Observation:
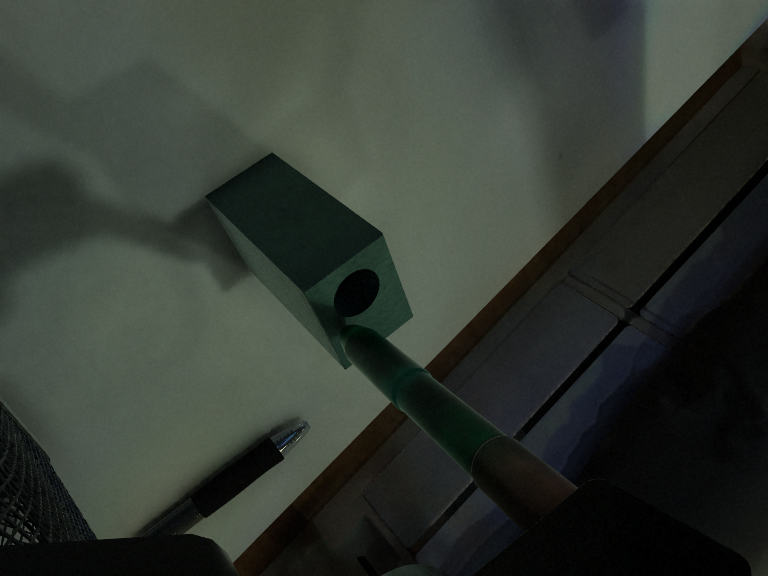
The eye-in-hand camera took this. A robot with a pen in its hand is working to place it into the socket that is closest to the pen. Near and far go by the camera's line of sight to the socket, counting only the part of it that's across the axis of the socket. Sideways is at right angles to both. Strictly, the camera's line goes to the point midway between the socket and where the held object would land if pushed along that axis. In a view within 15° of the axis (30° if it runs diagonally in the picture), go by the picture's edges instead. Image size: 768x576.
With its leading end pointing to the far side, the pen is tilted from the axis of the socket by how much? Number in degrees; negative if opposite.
+22
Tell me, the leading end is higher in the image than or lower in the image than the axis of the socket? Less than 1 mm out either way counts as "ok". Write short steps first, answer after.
Leading end at (345,330), socket at (357,293)
Gap along the axis ≈ 1.5 mm
Pushed straight in, it lands at (342,327)
Its miss has a component of 35.6 px toward the bottom of the picture
Scale that way ≈ 3.76 px/mm
Offset = 35.6 / 3.76 = 9.5 mm
Final answer: Lower
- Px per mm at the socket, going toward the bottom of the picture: 3.8
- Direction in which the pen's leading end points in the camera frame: [-0.40, -0.24, 0.89]
